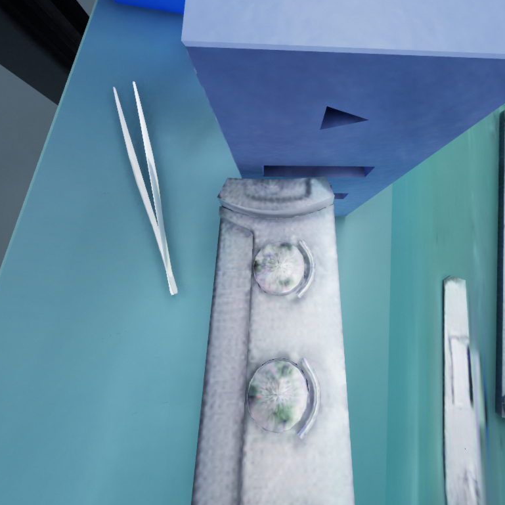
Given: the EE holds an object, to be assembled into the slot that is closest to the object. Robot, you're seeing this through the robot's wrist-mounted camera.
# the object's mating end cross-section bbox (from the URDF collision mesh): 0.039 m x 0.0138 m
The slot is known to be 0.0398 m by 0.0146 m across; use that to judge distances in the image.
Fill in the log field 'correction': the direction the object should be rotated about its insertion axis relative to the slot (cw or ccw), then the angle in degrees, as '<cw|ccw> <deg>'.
cw 3

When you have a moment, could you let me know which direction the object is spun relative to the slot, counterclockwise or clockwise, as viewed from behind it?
Counterclockwise

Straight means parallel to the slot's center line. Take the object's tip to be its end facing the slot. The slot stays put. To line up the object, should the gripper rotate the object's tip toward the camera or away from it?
Rotate the tip 12° toward the camera.

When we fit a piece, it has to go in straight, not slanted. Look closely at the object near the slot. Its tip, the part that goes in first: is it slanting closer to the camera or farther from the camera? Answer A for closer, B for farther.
B

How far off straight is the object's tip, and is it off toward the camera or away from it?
12°, away from the camera

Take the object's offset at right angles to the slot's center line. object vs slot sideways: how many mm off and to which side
14 mm, left

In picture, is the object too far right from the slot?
No

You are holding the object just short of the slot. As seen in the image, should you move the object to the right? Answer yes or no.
Yes
